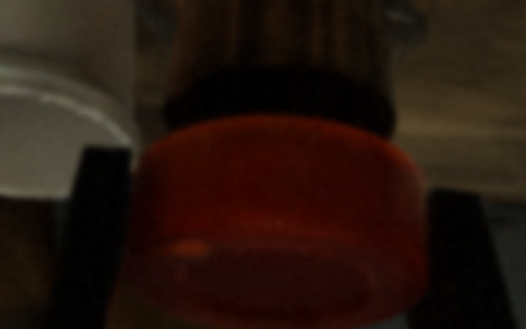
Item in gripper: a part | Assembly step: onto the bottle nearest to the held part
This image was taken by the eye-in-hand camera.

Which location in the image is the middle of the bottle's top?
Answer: x=279, y=122
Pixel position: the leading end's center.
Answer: x=278, y=187
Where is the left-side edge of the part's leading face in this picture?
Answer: x=133, y=182
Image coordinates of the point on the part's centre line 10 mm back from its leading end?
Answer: x=276, y=251
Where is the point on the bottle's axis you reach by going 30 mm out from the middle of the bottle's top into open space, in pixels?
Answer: x=273, y=315
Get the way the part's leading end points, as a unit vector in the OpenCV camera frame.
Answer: [0.04, -0.77, 0.63]
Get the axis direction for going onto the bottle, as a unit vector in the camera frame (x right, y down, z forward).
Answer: [0.04, -0.78, 0.63]
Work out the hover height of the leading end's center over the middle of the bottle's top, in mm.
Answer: 10.3
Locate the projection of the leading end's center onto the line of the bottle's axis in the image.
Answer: x=277, y=182
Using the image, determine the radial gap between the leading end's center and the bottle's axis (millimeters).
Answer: 1.8
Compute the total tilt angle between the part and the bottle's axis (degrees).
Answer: 0
